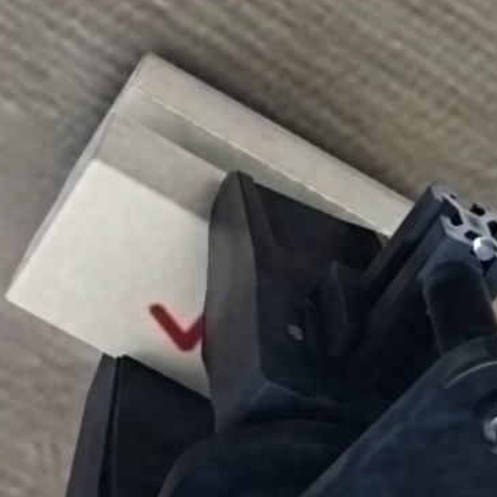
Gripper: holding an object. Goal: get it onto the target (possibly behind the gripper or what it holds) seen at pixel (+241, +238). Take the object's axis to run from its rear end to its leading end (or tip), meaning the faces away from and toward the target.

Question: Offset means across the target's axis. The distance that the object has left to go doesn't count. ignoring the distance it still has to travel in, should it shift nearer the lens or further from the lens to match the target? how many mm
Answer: further from the lens, 2.8 mm
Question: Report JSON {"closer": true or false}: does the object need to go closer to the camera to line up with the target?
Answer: {"closer": false}
